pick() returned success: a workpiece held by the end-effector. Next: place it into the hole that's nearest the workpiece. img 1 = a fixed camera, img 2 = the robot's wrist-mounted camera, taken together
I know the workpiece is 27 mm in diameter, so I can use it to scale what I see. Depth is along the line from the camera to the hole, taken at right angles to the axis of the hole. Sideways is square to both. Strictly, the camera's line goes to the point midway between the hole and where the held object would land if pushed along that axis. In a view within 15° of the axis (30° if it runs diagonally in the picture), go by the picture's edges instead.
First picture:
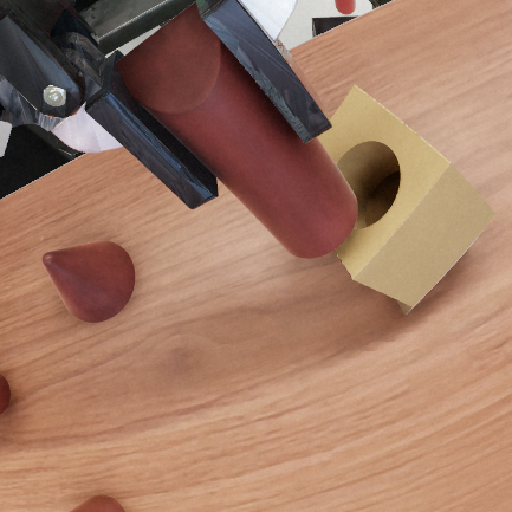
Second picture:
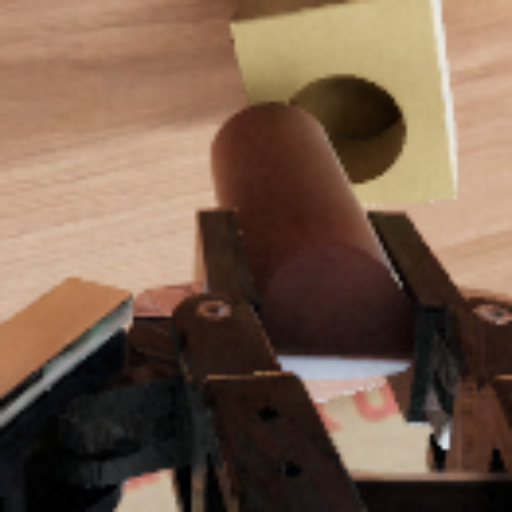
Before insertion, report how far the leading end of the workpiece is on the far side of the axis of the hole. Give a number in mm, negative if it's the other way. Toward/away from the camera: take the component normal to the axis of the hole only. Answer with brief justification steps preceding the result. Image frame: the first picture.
The first picture: leading end at [317, 218], hole at [362, 184]
The second picture: leading end at [268, 157], hole at [342, 132]
Let g be the gap along the axis, d the offset away from the first picture's camera, and s the offset downward in the first picture
s ≈ 15.7 mm
In the first picture it looks 6.1 mm out along the axis: 0.65 g + 0.75 d - 0.06 s = 6.1
In the second picture it looks 8.5 mm out along the axis: 0.44 g - 0.74 d + 0.5 s = 8.5
Solving: g = 7.0 mm, d = 3.3 mm
Final answer: 3.3
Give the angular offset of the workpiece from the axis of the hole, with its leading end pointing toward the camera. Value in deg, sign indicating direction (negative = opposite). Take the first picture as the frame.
-4
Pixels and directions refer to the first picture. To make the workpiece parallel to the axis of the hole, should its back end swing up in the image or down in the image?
down
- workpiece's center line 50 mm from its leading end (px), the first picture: [225, 107]
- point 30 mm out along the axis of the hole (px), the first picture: [299, 143]
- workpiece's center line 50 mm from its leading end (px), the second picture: [306, 271]
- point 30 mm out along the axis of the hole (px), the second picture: [328, 198]
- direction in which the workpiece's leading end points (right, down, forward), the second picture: [0.00, -0.43, 0.90]
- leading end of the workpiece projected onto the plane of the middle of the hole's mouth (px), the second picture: [273, 143]
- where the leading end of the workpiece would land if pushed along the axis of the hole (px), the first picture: [331, 225]
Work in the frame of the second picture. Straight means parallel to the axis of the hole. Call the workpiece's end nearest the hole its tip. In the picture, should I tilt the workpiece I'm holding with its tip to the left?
No
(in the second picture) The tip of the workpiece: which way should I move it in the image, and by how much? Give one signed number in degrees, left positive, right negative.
-15°
